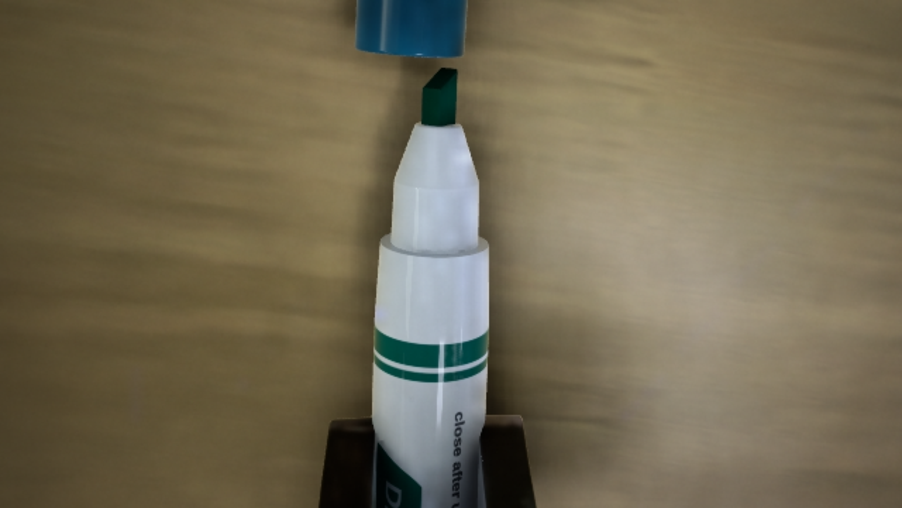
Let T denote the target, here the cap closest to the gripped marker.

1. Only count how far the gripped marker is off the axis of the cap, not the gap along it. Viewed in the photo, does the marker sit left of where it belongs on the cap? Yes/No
No

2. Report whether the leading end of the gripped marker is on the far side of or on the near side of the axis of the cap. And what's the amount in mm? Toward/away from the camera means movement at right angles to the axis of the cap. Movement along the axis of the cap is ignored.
Unclear from this view: probably between 7.0 mm to the near side and 7.0 mm to the far side. A closer look or another angle would help.

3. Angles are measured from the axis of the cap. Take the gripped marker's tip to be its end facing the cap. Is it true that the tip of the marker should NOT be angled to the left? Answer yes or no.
yes

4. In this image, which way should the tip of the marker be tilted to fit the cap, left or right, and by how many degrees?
Right, 2 degrees
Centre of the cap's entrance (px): (409, 53)
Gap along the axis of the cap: 1.8 mm
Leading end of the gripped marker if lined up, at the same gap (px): (408, 67)
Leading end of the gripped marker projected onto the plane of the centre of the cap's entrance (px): (444, 54)
